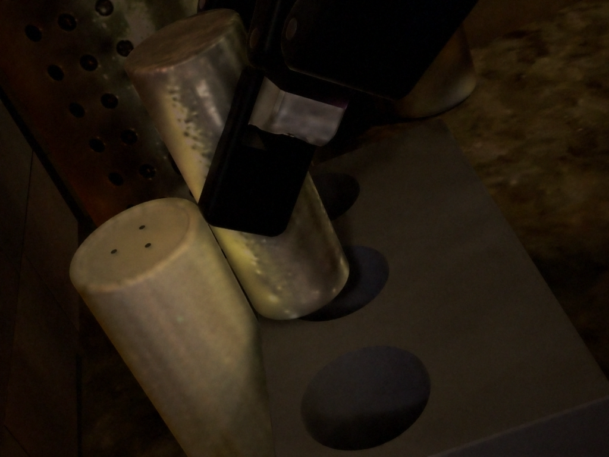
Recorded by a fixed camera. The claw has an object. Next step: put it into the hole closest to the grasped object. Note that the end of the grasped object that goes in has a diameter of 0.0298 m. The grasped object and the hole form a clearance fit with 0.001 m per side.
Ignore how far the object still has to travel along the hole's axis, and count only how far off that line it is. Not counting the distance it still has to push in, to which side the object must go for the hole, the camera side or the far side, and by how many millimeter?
To the camera side, 4.4 mm.
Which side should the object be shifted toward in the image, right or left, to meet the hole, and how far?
Right, 9.0 mm
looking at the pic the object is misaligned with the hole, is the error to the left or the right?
to the left
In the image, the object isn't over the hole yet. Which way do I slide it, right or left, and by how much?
Right, 9.0 mm
